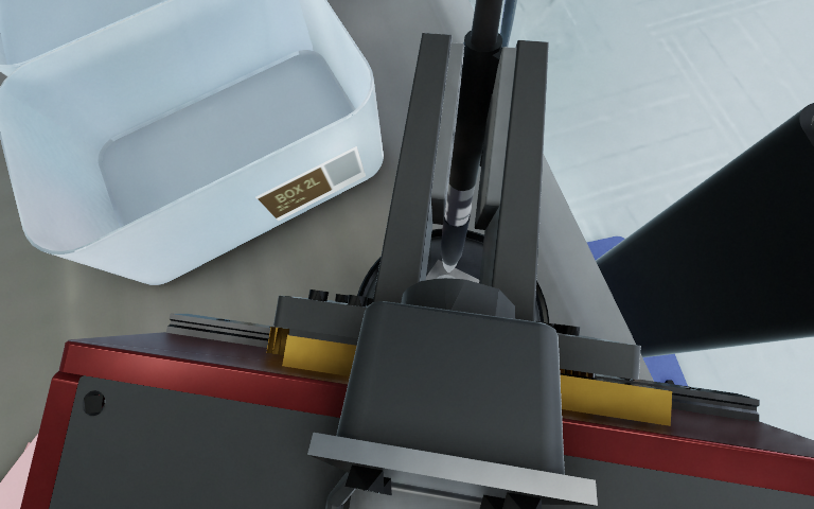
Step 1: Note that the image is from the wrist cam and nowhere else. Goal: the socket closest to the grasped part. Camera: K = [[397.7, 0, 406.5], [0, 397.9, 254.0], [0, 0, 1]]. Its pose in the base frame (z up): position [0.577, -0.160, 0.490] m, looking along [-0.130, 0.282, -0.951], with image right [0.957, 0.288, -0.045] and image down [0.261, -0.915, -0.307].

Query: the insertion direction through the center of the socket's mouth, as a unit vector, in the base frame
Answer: [0.05, -0.29, -0.96]

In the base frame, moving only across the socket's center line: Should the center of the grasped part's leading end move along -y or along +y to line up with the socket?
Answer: -y

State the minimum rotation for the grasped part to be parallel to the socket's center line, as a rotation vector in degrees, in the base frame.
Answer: [-7, -1, 0]

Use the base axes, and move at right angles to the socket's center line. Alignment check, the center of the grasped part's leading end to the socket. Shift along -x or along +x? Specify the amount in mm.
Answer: +x, 0.9 mm

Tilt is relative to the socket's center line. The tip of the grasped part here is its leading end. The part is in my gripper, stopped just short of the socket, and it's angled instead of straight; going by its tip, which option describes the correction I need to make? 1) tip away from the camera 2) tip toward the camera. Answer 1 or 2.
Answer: 2

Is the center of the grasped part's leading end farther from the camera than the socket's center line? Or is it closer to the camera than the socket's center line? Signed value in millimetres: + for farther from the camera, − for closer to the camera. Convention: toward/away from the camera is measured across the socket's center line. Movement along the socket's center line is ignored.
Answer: 6.0

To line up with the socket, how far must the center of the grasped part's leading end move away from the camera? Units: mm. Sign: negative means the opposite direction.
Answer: -6.0

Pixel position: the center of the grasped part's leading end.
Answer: (448, 270)

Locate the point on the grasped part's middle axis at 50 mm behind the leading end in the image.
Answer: (456, 218)

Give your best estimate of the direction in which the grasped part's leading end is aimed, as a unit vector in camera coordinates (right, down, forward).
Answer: [0.03, 0.46, 0.89]

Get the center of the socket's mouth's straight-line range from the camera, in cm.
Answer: 21.4 cm

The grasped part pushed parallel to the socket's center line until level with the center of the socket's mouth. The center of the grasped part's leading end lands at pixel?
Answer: (447, 277)

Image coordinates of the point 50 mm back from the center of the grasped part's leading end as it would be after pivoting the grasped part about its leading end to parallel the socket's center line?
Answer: (457, 206)
